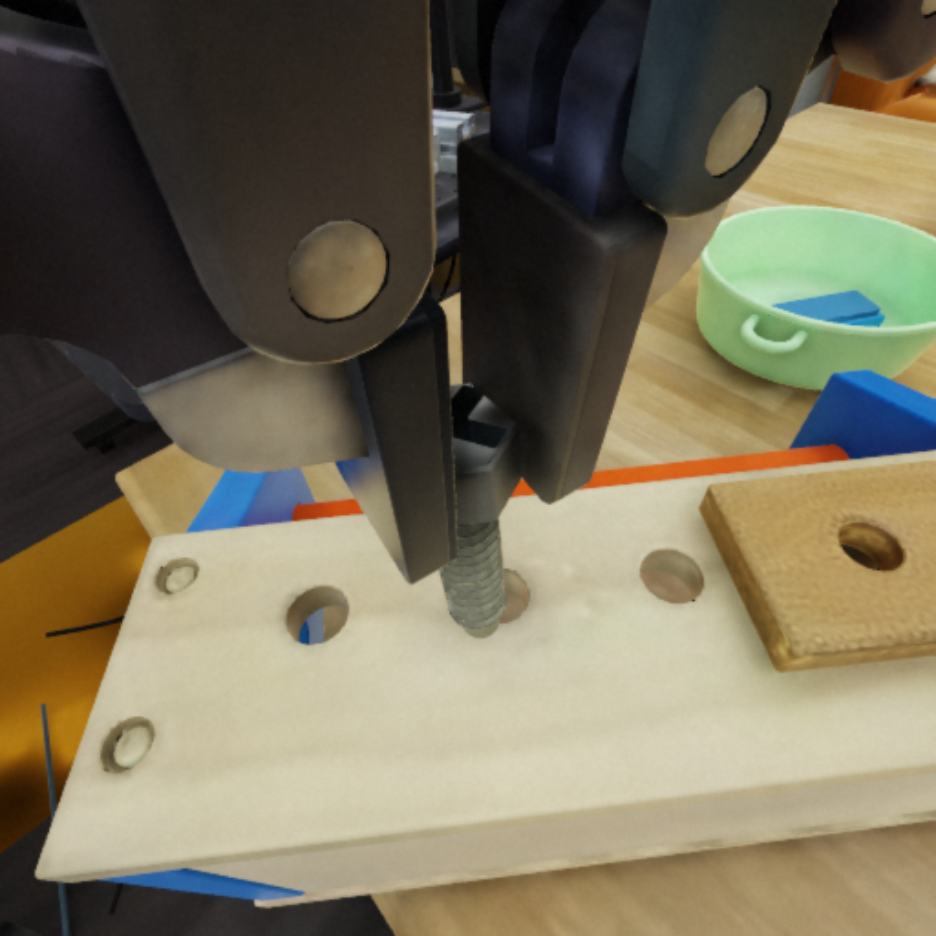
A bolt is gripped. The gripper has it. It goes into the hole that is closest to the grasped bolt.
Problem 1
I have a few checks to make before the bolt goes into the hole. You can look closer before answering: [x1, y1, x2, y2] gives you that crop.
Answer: [250, 450, 640, 840]
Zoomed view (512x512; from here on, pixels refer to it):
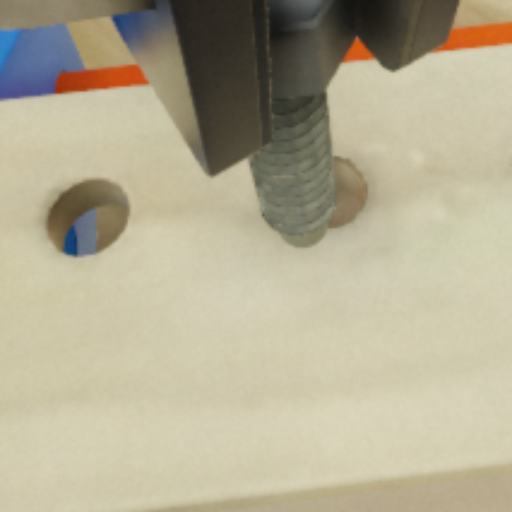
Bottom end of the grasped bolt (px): (303, 227)
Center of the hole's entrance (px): (324, 189)
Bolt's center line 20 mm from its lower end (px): (289, 150)
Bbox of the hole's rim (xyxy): [283, 153, 365, 227]
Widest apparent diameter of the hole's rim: 82 px
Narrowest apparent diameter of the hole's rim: 74 px
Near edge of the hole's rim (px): (326, 227)
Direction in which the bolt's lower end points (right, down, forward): [0.10, 0.70, 0.71]
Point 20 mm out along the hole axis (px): (323, 125)
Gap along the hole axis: 11 mm
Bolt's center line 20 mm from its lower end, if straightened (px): (298, 158)
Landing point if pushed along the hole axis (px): (305, 256)
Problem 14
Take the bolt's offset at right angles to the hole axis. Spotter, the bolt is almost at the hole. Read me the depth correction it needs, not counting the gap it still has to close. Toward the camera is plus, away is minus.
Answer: -12 mm
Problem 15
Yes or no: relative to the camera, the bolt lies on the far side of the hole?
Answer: No
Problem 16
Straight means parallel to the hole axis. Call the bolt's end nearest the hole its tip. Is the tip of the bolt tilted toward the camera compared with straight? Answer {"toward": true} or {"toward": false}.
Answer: {"toward": true}
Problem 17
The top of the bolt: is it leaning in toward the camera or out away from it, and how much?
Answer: Out away from the camera, 4 degrees
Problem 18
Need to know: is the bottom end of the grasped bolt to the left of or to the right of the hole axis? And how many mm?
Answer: 4 mm left
